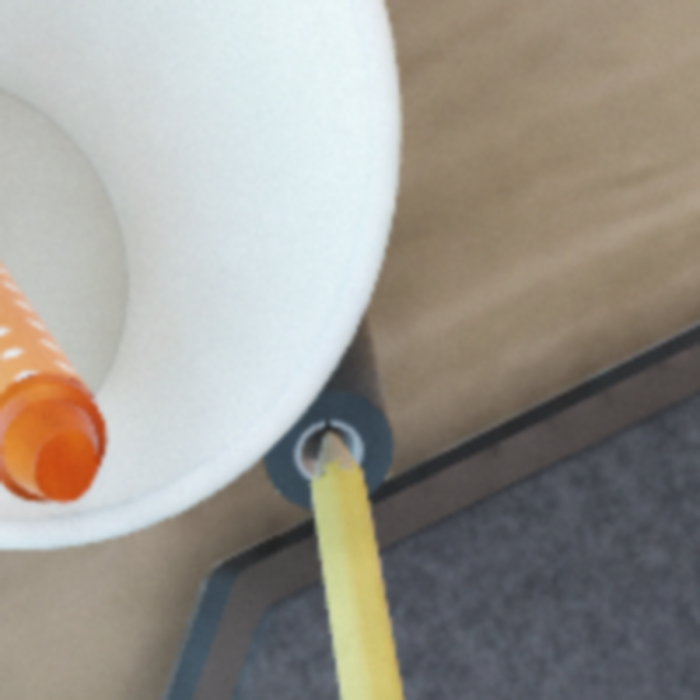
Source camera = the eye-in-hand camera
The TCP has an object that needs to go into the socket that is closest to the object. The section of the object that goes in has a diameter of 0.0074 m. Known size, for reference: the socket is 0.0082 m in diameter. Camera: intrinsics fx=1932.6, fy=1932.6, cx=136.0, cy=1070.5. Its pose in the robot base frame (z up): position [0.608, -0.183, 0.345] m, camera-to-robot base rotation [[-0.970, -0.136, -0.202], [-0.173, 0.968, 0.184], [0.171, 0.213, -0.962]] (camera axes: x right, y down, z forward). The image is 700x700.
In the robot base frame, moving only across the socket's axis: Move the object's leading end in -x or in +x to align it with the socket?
-x
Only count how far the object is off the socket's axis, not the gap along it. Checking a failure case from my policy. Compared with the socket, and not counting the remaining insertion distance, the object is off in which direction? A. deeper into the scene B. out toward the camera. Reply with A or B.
B
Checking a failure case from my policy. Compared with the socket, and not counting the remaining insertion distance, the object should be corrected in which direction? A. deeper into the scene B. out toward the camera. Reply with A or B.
A
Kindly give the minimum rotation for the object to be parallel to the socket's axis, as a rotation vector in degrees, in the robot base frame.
[3, 1, -1]
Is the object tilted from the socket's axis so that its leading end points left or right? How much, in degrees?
0°
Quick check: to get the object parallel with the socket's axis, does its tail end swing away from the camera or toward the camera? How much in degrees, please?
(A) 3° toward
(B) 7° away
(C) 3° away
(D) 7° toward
A
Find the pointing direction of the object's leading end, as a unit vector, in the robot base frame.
[-0.02, -0.60, -0.80]
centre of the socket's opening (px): [329, 453]
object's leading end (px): [328, 423]
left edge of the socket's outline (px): [300, 458]
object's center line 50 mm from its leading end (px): [362, 638]
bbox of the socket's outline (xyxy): [300, 426, 357, 479]
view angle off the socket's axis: 28°
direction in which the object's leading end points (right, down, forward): [-0.02, -0.75, 0.67]
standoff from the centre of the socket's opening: 5.8 mm
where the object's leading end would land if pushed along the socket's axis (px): [325, 403]
